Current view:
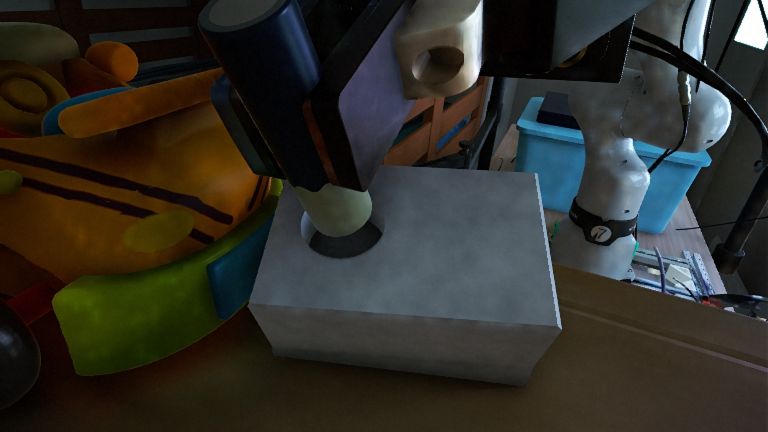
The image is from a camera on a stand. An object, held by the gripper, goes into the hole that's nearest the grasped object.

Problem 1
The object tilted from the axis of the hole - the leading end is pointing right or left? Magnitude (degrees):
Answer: right, 11°
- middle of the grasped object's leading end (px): (343, 214)
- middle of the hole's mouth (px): (343, 222)
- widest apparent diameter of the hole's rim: 85 px
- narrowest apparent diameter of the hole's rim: 68 px
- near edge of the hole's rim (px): (348, 257)
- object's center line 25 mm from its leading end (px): (306, 136)
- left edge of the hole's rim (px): (300, 228)
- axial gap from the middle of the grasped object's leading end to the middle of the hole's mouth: 2.2 mm
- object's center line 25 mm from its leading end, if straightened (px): (331, 133)
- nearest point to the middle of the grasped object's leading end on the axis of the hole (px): (342, 216)
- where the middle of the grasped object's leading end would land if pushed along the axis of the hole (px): (344, 220)
